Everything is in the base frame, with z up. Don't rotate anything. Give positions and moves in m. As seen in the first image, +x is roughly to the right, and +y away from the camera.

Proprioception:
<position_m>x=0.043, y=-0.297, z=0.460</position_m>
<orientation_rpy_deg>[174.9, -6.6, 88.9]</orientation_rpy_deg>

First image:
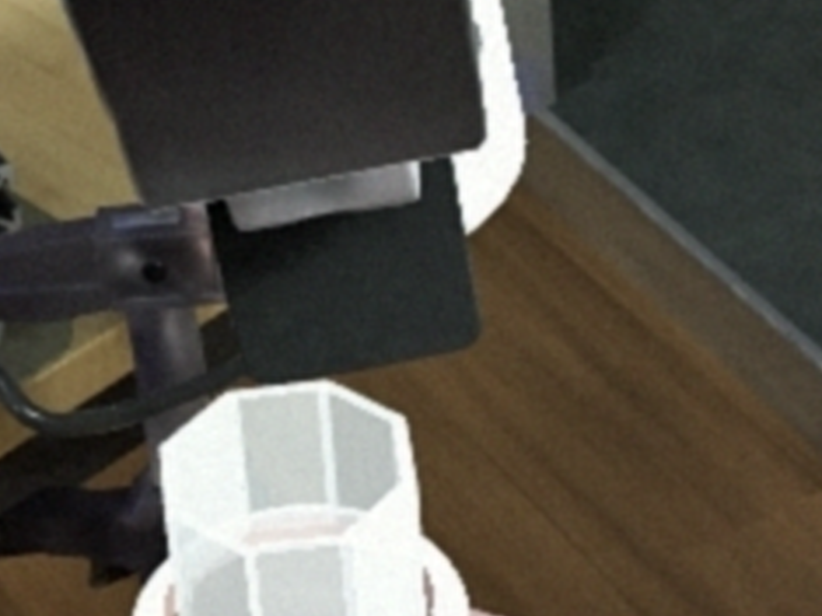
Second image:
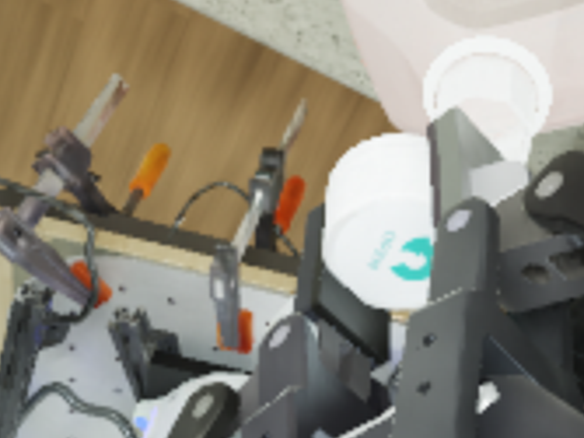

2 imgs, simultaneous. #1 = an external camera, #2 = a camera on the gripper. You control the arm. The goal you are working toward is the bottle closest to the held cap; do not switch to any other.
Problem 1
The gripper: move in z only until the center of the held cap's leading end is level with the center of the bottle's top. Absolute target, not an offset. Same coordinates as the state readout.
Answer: x=0.043, y=-0.297, z=0.435
